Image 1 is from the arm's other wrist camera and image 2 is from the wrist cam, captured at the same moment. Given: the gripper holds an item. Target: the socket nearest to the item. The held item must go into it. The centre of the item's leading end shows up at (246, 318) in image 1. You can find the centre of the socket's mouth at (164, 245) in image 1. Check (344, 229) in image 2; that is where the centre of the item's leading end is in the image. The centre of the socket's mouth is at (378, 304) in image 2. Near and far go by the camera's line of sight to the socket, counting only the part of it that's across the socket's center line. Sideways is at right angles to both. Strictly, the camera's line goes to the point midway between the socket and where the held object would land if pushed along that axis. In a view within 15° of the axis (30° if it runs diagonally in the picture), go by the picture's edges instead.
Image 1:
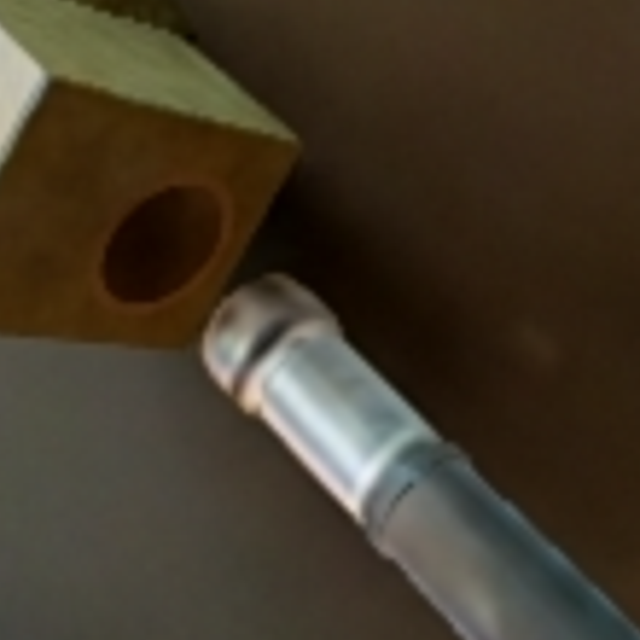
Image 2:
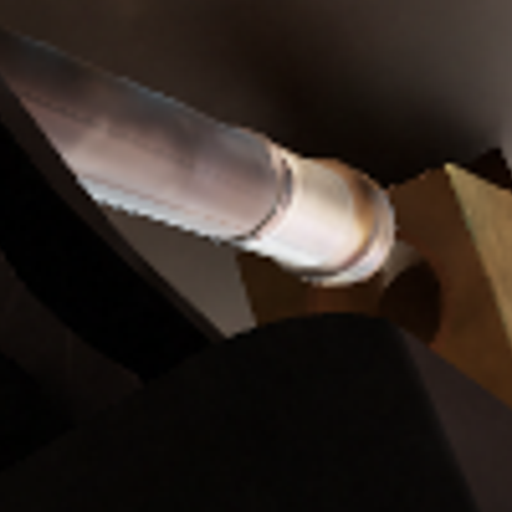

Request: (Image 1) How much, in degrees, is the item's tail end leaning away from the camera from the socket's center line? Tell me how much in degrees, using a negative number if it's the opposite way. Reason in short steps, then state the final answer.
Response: If it were straight, the item would be seen about 53° from end-on
It's seen about 54° from end-on
Its tail end leans 54 - 53 = 1° farther from the camera, so its leading end points closer to the camera
=> 1
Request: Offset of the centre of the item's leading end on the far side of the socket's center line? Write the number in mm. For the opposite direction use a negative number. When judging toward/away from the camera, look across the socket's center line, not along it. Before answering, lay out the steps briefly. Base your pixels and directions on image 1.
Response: Image 1: leading end at (246, 318), socket at (164, 245)
Image 2: leading end at (344, 229), socket at (378, 304)
Let g be the gap along the axis, d the offset away from image 1's camera, and s the offset to the right in image 1
s ≈ 0.9 mm
In image 1 it looks 12.3 mm out along the axis: 0.76 g + 0.66 d = 12.3
In image 2 it looks -7.1 mm across the axis (down is positive): -0.98 d + 0.19 s = -7.1
Solving: g = 9.7 mm, d = 7.4 mm
=> 7.4
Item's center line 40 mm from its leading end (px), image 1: (484, 566)
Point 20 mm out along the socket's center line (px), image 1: (265, 350)
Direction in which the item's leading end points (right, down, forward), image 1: [-0.64, -0.44, 0.63]
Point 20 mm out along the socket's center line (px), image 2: (311, 285)
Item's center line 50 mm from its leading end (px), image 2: (147, 153)
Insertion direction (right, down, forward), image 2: [0.50, 0.25, 0.83]
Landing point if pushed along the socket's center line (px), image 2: (376, 241)
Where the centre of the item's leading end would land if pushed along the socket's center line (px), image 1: (199, 269)
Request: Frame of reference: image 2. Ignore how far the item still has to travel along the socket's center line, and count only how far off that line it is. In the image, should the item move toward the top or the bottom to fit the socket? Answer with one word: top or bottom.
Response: bottom
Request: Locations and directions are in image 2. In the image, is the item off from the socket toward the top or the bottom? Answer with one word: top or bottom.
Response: top
